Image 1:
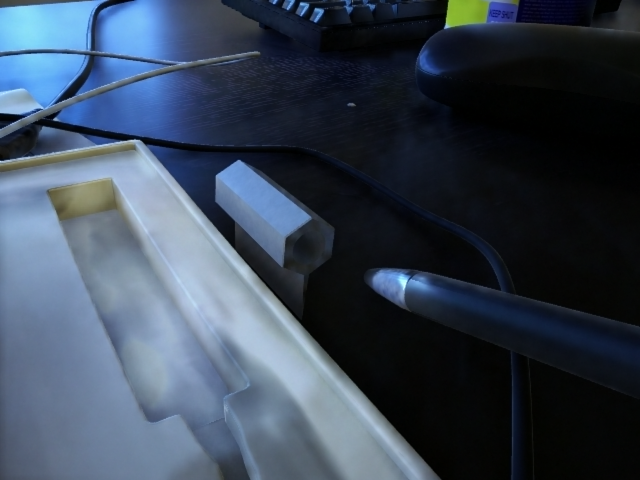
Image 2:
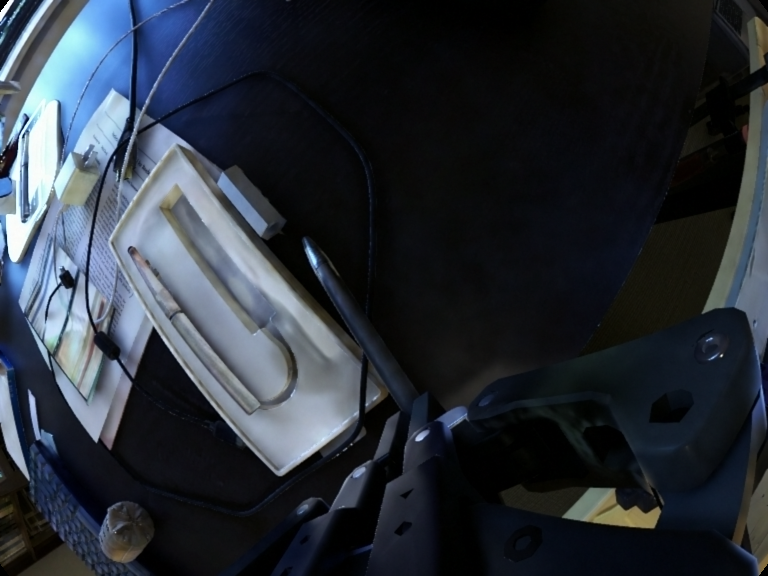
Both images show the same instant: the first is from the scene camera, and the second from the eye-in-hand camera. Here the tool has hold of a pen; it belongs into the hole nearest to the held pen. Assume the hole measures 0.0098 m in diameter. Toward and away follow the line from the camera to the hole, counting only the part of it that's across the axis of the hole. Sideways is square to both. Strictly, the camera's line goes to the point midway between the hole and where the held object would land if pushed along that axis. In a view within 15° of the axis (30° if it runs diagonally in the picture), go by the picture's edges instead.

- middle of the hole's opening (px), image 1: [309, 248]
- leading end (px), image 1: [370, 277]
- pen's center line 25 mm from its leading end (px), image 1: [431, 296]
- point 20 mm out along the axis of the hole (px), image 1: [353, 286]
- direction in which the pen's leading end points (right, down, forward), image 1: [-0.42, -0.10, 0.90]
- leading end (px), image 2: [305, 239]
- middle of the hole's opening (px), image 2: [274, 228]
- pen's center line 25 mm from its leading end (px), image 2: [327, 274]
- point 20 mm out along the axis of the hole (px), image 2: [298, 255]
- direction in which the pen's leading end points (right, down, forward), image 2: [-0.53, -0.74, 0.41]
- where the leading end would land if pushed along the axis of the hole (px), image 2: [286, 217]
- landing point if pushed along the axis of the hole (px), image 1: [335, 248]
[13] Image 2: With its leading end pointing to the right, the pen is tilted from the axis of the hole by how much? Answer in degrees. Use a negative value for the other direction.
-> 9.1
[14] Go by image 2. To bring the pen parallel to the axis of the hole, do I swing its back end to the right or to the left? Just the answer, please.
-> right
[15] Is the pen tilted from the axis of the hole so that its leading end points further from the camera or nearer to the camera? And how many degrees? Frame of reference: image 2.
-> further, 20.7 deg
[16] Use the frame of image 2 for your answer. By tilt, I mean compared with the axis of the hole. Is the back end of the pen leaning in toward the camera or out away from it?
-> toward
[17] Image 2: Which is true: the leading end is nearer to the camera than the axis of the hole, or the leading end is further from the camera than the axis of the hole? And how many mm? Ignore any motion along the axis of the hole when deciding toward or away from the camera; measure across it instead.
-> further, 0.7 mm
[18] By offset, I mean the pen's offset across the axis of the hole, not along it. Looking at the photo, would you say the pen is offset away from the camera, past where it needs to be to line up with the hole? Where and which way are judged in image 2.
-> Yes
